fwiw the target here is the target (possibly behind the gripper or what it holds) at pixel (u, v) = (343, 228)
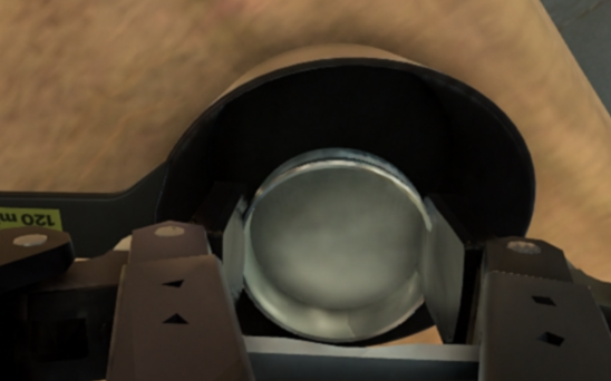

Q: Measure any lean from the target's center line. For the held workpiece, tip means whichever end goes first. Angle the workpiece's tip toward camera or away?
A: toward

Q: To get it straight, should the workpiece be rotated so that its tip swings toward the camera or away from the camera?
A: Toward the camera

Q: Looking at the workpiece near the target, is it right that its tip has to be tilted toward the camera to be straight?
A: Yes

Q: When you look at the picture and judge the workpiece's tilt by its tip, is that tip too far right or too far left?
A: The tip is too far right.

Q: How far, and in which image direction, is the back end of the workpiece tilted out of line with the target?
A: 6° to the left

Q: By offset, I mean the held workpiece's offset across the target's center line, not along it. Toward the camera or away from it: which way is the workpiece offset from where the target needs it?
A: Toward

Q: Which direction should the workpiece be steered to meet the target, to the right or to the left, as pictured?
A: It should be steered to the right.

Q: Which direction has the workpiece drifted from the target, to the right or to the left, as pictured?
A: It has drifted to the left.
